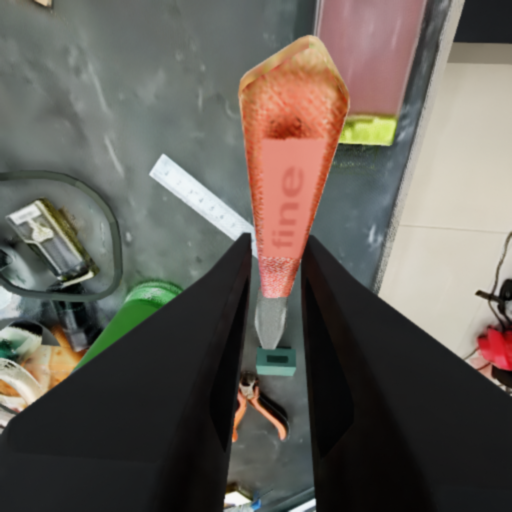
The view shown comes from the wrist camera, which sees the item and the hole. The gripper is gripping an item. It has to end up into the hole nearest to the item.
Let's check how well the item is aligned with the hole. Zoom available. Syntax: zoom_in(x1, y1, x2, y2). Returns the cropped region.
zoom_in(200, 310, 300, 410)
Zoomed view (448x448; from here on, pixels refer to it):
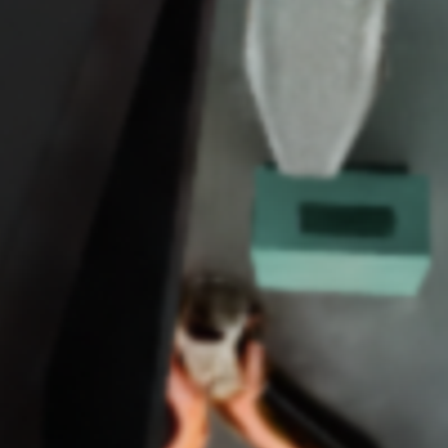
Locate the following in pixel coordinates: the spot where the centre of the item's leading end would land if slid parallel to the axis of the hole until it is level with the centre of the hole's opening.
[308, 206]
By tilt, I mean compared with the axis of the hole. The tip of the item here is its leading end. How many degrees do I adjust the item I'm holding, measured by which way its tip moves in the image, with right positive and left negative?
2°
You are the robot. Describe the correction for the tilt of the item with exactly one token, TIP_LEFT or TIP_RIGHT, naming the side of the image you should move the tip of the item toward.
TIP_RIGHT
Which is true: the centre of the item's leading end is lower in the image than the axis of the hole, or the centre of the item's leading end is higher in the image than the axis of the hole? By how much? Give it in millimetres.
Higher, 2.5 mm
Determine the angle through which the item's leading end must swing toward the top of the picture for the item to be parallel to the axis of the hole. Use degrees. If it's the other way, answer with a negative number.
1
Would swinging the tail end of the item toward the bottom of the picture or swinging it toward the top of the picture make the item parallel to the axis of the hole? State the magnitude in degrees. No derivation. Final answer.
Down, 1°
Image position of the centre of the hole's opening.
[345, 220]
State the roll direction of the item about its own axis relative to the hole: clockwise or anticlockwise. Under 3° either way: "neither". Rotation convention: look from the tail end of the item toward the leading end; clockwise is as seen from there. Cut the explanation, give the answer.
neither
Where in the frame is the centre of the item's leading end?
[307, 171]
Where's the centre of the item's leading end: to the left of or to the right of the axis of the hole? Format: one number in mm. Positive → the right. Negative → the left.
-6.7
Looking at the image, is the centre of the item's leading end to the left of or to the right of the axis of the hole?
Left
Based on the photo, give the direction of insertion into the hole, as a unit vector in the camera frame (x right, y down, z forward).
[0.04, 0.54, 0.84]
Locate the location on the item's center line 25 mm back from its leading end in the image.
[312, 125]
